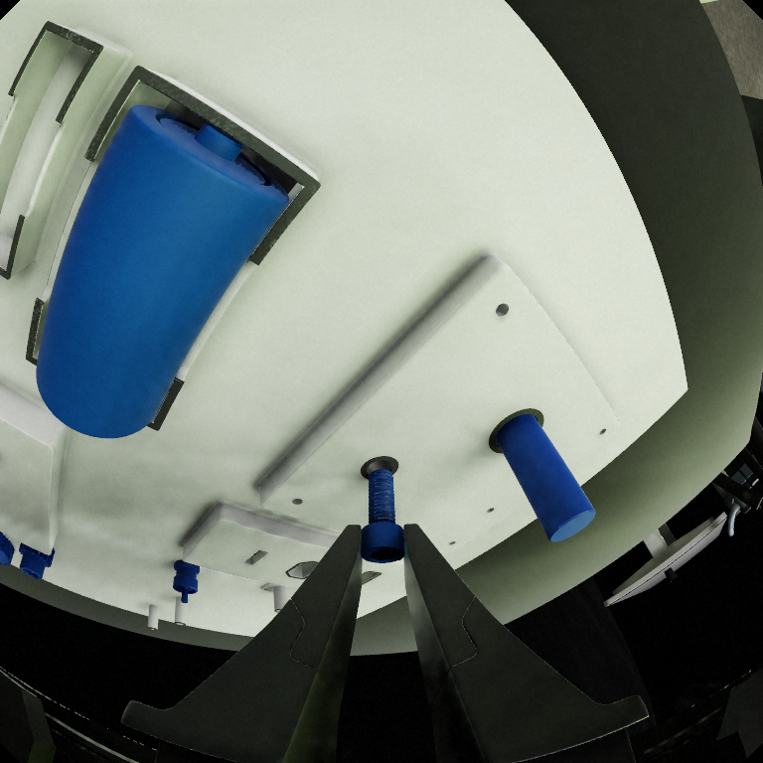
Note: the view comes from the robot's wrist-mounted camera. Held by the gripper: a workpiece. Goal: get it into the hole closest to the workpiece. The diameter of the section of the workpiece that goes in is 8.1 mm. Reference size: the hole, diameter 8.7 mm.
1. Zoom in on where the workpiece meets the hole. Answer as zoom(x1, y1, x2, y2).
zoom(320, 440, 440, 560)
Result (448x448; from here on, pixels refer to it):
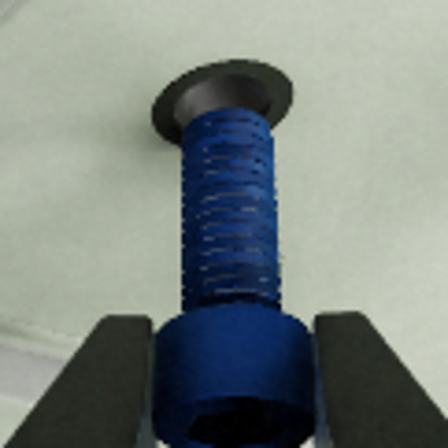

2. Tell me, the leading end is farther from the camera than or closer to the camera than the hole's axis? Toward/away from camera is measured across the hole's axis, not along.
Farther

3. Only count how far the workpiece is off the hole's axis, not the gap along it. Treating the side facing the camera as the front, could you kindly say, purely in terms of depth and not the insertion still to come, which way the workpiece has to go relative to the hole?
Toward the front

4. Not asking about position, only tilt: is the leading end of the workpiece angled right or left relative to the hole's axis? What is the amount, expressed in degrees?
10.3 degrees right

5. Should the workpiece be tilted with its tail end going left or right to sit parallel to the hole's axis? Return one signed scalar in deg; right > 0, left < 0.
10.3

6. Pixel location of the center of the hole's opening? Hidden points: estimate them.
(223, 107)

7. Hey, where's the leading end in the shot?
(227, 135)

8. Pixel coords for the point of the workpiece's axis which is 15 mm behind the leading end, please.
(231, 282)

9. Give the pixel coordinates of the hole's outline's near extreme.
(215, 76)

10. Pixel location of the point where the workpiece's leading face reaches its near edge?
(220, 108)

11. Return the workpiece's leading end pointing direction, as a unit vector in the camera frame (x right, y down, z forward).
[-0.02, -0.63, 0.78]

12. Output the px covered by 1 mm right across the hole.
11.4

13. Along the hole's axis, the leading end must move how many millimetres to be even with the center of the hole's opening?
2 mm

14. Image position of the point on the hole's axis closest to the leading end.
(227, 123)

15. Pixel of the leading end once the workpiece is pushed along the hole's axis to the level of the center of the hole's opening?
(223, 119)

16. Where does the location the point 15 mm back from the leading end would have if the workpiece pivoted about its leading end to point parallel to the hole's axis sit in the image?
(264, 278)
